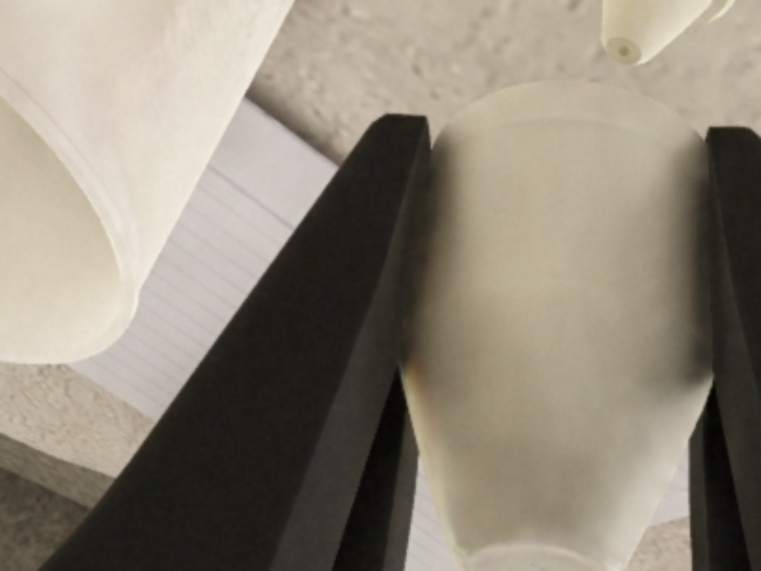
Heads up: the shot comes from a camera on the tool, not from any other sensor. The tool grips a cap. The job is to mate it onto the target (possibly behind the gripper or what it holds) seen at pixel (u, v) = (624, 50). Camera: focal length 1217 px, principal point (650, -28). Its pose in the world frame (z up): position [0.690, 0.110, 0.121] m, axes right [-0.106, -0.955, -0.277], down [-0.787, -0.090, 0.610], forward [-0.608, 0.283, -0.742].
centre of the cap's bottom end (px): (574, 175)
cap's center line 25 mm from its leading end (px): (538, 555)
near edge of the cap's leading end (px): (614, 82)
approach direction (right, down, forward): [0.28, -0.61, 0.74]
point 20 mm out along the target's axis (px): (530, 260)
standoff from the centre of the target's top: 12.5 mm
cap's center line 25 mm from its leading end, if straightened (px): (419, 526)
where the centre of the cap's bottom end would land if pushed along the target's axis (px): (628, 53)

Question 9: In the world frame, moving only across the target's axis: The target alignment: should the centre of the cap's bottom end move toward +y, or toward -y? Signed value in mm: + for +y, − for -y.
0.3

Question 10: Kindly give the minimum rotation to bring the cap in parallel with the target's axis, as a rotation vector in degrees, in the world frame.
[-14, 4, 0]

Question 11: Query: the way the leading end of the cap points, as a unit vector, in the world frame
[0.08, 0.24, -0.97]

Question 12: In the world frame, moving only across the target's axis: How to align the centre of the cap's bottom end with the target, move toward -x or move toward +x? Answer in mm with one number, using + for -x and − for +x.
-0.2
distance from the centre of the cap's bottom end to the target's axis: 0.3 mm
